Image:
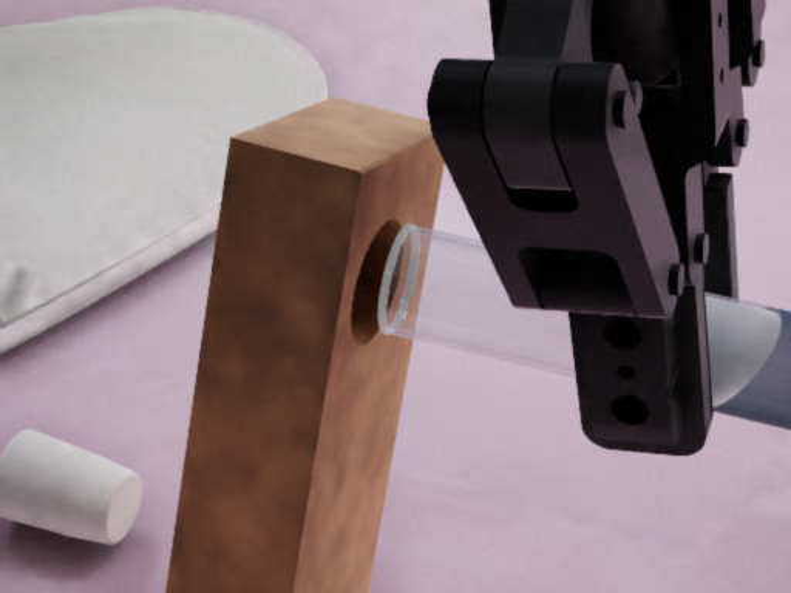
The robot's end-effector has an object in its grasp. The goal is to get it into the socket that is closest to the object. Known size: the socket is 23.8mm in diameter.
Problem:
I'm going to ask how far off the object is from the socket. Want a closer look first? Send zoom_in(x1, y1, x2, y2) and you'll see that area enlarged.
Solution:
zoom_in(300, 30, 620, 350)
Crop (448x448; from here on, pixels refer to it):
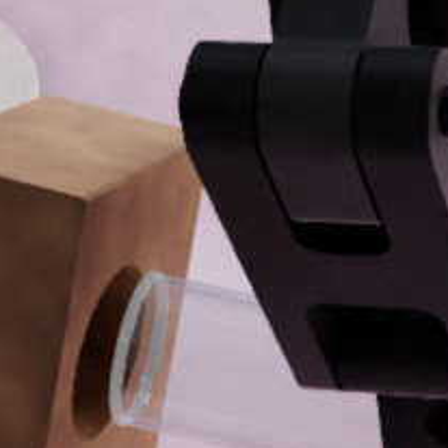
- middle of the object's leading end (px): (133, 346)
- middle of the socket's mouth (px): (109, 353)
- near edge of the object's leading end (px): (116, 341)
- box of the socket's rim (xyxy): [71, 264, 145, 441]
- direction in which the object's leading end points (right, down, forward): [-0.95, -0.22, 0.22]
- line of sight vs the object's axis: 77°
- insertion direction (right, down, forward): [-0.92, -0.26, 0.30]
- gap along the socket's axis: 2.0 mm
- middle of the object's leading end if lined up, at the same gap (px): (123, 357)
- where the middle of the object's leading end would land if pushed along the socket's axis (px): (119, 342)
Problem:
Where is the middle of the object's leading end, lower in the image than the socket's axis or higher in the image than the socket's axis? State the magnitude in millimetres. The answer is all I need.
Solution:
higher, 1.7 mm
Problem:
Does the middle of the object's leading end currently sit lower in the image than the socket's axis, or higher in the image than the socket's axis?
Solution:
higher
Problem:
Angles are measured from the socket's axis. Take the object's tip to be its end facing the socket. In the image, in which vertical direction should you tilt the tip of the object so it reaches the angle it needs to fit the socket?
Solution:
Up
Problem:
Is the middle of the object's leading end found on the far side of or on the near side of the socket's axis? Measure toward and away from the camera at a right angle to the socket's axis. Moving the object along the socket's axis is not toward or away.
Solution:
far side
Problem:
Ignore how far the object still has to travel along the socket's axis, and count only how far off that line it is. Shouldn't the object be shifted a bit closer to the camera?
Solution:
Yes
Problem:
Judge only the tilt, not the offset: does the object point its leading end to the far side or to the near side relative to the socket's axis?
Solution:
near side
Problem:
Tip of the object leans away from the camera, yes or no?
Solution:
No
